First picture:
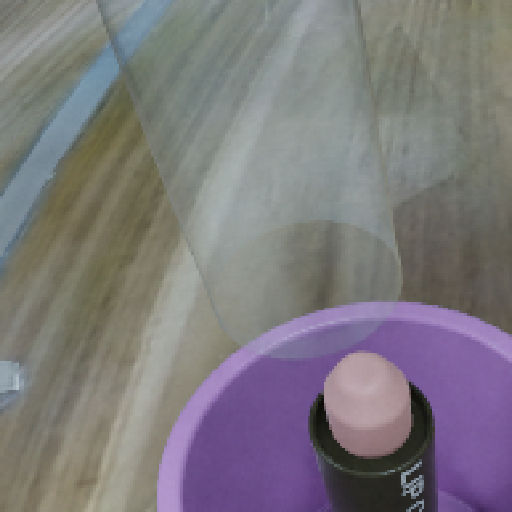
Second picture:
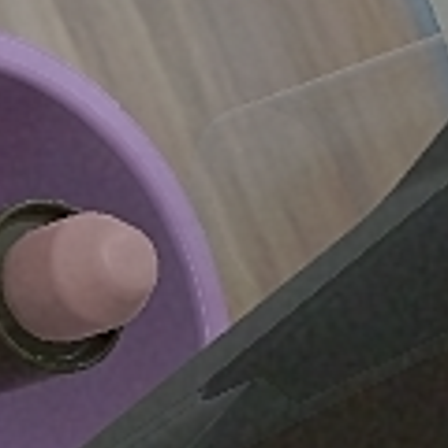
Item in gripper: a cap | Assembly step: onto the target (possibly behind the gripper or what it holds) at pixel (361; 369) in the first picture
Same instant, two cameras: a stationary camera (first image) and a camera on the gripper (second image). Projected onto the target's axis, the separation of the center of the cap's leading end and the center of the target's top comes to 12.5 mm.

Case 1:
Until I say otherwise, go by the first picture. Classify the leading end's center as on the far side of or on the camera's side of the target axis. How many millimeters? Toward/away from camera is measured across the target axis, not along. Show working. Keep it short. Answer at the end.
The first picture: leading end at (305, 283), target at (361, 369)
The second picture: leading end at (277, 217), target at (133, 258)
Let g be the gap along the axis, d the offset away from the first picture's camera, and s the offset to the right in the first picture
s ≈ -4.0 mm
In the first picture it looks 9.4 mm out along the axis: 0.64 g + 0.77 d + 0.03 s = 9.4
In the second picture it looks 0.3 mm across the axis (down is positive): 0.92 d + 0.38 s = 0.3
Solving: g = 12.5 mm, d = 2.0 mm
Final answer: Far side, 2.0 mm
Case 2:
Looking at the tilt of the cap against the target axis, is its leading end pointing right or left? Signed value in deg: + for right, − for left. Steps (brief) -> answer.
Leading end at (305, 283)
20 mm back along its center line: (258, 115)
If it were straight, that would be at (268, 113)
The difference has a component of 10.0 px left
At about 12.07 px/mm, that's 10.0 / 12.07 = 0.8 mm
Its tail end leans asin(0.8 / 20) = 2° that way, so its leading end points right
Final answer: 2
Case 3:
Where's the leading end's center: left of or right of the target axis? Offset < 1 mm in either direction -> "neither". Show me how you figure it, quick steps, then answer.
Leading end at (305, 283), target at (361, 369)
Gap along the axis ≈ 12.5 mm
Pushed straight on, it lands at (323, 363)
Its miss has a component of 36.0 px left
Scale that way ≈ 8.96 px/mm
Offset = 36.0 / 8.96 = 4.0 mm
Final answer: Left
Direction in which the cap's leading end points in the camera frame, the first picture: [0.13, 0.61, 0.78]
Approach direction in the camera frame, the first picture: [0.09, 0.62, 0.78]
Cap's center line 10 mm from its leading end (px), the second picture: (367, 187)
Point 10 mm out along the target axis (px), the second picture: (217, 232)
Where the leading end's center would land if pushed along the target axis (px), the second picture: (173, 250)
